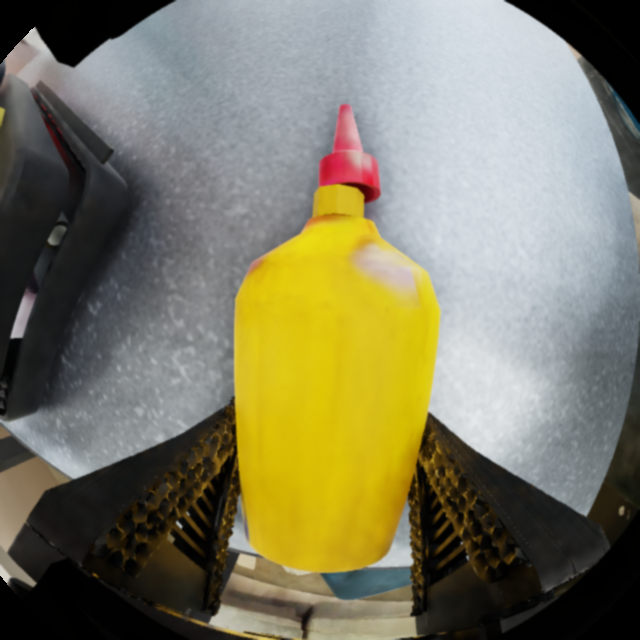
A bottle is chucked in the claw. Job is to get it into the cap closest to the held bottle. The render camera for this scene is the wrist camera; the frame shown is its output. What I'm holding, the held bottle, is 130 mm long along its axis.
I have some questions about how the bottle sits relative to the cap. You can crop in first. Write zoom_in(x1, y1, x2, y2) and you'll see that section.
zoom_in(230, 110, 460, 340)
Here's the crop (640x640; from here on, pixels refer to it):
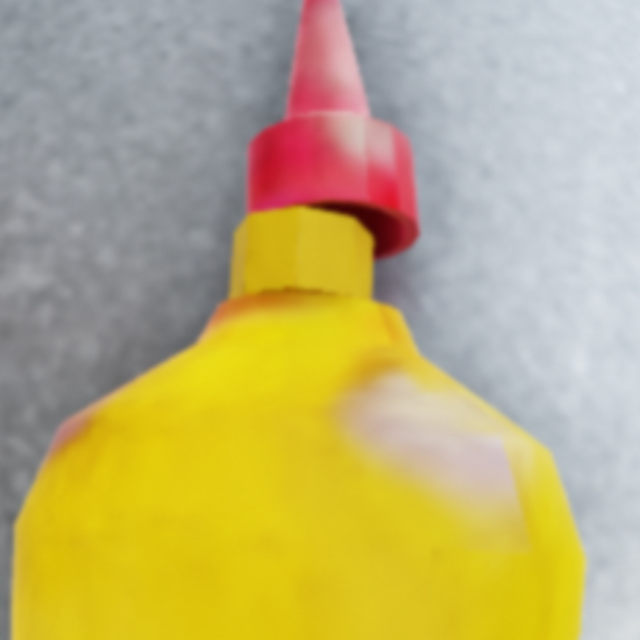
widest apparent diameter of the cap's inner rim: 145 px
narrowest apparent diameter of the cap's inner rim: 59 px

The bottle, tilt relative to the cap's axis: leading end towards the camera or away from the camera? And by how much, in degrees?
1° towards

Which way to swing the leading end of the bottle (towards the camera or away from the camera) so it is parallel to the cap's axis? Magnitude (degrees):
1° away

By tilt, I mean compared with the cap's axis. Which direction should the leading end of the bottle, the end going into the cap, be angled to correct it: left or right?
left

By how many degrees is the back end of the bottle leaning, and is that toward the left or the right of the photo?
3°, toward the left.
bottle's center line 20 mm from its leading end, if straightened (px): [303, 407]
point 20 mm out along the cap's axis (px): [335, 400]
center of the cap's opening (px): [333, 234]
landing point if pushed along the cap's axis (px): [303, 222]

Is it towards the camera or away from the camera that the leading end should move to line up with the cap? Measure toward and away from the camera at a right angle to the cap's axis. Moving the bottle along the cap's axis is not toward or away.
away

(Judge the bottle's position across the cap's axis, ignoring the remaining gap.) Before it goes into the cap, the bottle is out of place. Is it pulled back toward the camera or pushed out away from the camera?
Pulled back
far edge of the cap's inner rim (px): [332, 261]
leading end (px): [303, 234]
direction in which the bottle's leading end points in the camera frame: [0.07, -1.00, -0.05]
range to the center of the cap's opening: 9.3 cm
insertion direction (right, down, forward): [0.01, -1.00, -0.02]

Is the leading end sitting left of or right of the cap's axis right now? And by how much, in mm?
3.4 mm left

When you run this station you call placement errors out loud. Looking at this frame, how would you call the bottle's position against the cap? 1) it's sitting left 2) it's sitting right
1
